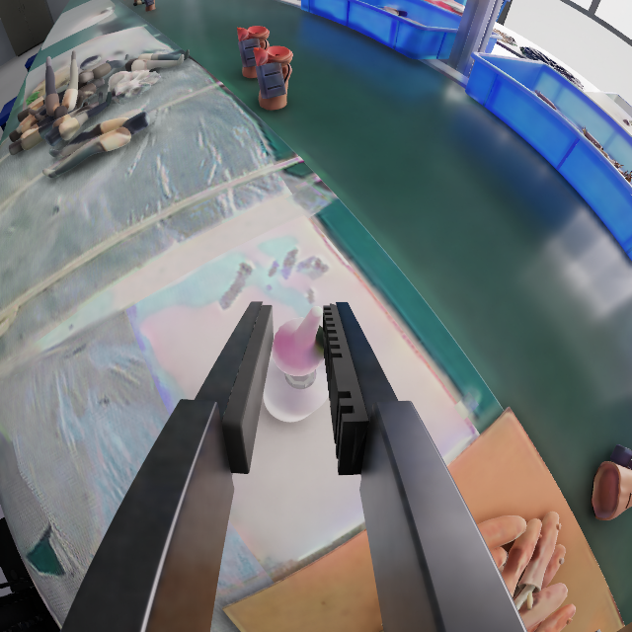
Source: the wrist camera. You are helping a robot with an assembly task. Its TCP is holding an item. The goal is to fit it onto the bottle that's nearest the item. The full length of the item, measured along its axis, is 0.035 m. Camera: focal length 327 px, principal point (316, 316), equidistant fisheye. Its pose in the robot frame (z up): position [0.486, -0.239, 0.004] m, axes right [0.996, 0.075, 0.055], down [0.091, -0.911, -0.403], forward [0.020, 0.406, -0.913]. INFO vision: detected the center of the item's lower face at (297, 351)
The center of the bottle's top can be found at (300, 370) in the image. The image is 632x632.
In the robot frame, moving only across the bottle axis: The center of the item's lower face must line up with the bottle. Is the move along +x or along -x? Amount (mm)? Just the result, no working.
1 mm +x

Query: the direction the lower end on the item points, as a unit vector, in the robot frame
[-0.12, 0.03, -0.99]

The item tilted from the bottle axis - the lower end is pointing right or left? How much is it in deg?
6° left

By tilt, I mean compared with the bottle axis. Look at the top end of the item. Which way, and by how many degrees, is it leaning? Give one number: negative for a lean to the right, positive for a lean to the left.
-6°

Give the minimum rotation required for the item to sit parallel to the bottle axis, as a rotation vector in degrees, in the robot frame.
[-2, -7, 0]

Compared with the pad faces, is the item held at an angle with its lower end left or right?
Left

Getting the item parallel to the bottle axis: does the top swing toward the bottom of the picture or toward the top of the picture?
Up

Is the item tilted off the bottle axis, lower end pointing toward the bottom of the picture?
No

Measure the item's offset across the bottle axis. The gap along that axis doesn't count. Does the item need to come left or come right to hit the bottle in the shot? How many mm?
Right, 1 mm

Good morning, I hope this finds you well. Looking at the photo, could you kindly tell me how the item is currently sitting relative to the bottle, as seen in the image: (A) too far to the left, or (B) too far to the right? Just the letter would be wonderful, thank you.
A

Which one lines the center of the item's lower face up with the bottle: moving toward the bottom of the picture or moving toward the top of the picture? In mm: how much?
2 mm up

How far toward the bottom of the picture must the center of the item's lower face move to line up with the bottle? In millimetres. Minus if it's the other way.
-2

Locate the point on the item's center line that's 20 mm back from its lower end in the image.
(305, 331)

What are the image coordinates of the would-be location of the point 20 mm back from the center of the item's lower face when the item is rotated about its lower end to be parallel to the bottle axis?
(297, 328)

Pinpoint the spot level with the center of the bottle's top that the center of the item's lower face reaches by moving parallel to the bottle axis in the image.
(297, 376)
